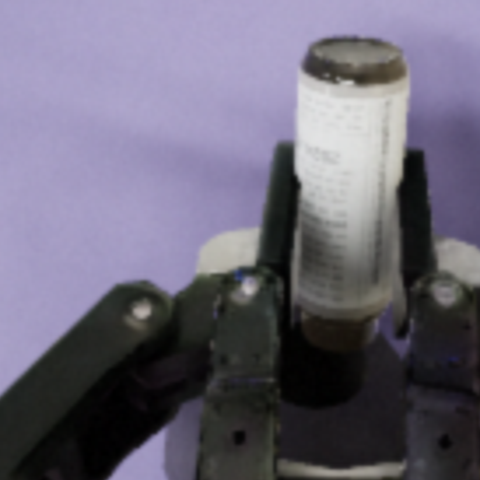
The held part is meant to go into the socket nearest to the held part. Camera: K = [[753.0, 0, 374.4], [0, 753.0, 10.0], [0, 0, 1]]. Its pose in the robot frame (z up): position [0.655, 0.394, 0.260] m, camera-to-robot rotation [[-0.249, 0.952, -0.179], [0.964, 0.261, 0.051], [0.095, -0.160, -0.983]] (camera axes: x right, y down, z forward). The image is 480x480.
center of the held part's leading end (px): (340, 326)
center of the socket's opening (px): (312, 361)
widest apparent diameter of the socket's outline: 114 px
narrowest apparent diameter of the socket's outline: 86 px
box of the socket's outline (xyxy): [255, 321, 368, 408]
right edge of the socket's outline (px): (368, 371)
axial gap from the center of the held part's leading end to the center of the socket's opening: 11.7 mm
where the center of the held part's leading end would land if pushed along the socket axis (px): (333, 364)
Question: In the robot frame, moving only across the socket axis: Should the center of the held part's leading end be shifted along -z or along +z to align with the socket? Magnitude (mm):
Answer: 0.1 mm -z
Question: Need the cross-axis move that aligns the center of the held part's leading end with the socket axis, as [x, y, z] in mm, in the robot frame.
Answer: [0.5, -5.1, -0.1]
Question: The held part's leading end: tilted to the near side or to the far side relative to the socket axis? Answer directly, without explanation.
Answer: near side
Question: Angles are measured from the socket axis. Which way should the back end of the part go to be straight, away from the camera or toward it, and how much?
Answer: Toward the camera, 3 degrees.
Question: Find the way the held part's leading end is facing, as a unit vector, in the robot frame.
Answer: [0.89, 0.21, -0.41]
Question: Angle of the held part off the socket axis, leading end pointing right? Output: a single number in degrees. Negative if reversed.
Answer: 6
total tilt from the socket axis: 7 degrees
